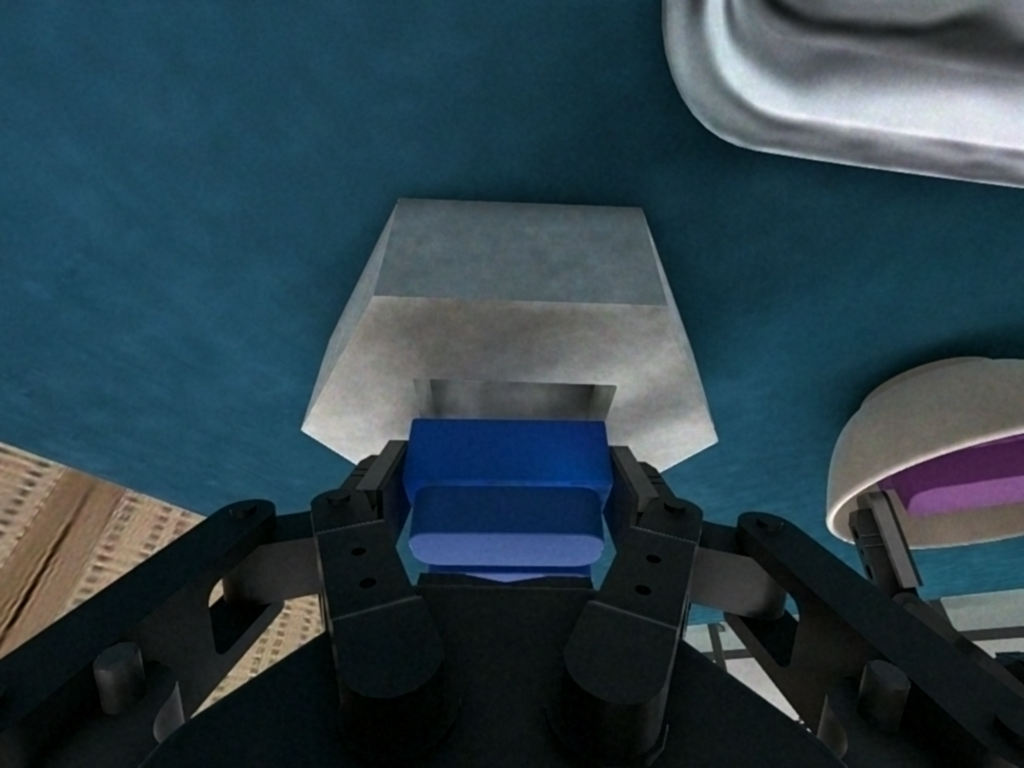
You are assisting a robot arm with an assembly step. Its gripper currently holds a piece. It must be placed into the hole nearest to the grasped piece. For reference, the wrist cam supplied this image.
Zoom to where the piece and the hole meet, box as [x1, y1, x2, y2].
[290, 340, 650, 700]
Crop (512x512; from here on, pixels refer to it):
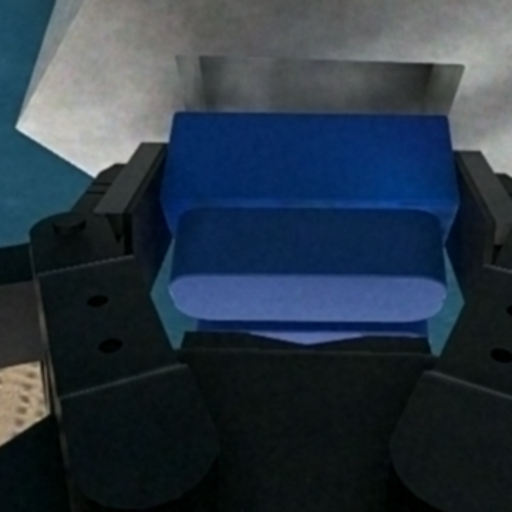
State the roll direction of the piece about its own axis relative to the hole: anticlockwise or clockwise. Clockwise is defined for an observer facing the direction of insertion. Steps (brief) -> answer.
Across its leading end, its midline runs from x=192, y=178 to x=430, y=181
Matched to the hole, that would run from x=191, y=176 to x=429, y=183
So it's rolled about 2° anticlockwise
Final answer: anticlockwise
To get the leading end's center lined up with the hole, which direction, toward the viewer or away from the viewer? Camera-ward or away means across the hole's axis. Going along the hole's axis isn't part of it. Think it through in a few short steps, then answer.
Leading end at x=311, y=180, hole at x=315, y=137
Gap along the axis ≈ 8.6 mm
Pushed straight in, it lands at x=311, y=150
Its miss has a component of 12.7 px away from the viewer
Scale that way ≈ 2.01 px/mm
Offset = 12.7 / 2.01 = 6.3 mm
Final answer: toward
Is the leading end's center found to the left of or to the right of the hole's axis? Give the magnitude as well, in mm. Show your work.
Leading end at x=311, y=180, hole at x=315, y=137
Gap along the axis ≈ 8.6 mm
Pushed straight in, it lands at x=311, y=150
Its miss has a component of 3.8 px to the left
Scale that way ≈ 3.88 px/mm
Offset = 3.8 / 3.88 = 1.0 mm
Final answer: left, 1.0 mm
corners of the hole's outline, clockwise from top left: x=174, y=54, x=466, y=63, x=419, y=199, x=201, y=194
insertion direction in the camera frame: [0.01, -0.79, 0.61]
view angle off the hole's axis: 58 degrees
